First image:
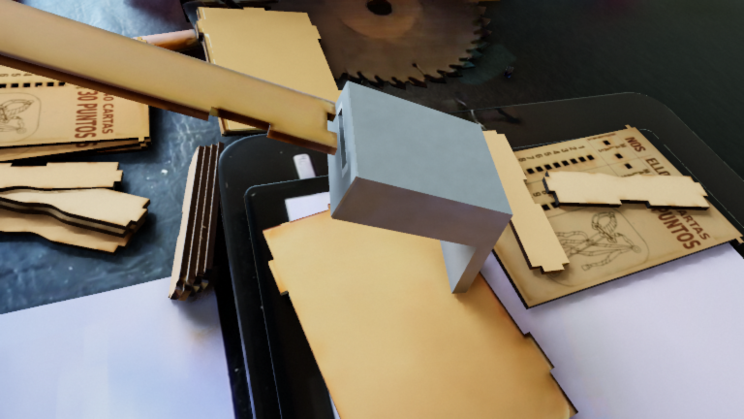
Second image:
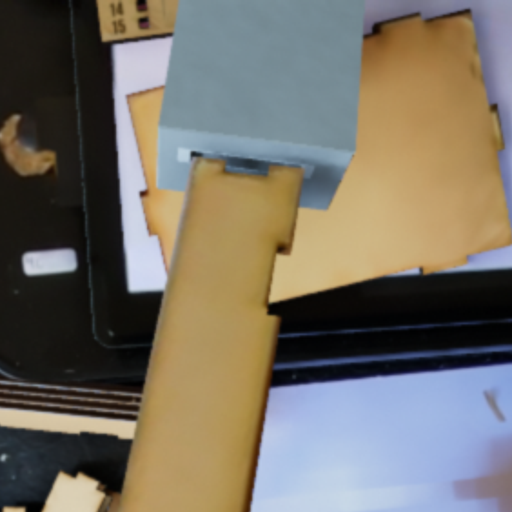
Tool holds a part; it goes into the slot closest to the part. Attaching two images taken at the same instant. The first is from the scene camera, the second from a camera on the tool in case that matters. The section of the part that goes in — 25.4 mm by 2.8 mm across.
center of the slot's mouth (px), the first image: (342, 137)
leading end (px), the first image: (335, 127)
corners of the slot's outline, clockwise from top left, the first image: (341, 107), (346, 162), (342, 170), (338, 114)
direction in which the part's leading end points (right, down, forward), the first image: [0.92, 0.22, 0.33]
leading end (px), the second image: (247, 166)
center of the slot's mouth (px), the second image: (244, 163)
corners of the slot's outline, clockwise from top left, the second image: (190, 150), (302, 165), (298, 175), (189, 161)
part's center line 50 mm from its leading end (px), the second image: (209, 372)
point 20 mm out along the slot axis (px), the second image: (236, 237)
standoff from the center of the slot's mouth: 3.8 mm
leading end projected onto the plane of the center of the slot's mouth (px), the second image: (249, 152)
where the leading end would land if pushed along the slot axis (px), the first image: (346, 130)
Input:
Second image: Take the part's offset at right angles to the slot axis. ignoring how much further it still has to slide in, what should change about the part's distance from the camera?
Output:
make it farther
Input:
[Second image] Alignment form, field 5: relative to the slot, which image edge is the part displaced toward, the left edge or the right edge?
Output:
Right edge
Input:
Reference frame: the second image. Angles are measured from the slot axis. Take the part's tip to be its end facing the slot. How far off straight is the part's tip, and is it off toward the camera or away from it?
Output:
2°, toward the camera
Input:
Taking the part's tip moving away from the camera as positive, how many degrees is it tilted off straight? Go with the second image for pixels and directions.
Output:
-2°
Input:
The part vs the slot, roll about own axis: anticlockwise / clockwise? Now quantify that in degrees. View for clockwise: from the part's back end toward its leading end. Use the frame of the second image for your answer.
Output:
anticlockwise, 6°
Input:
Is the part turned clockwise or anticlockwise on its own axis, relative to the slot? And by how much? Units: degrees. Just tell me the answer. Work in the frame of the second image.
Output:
anticlockwise, 6°
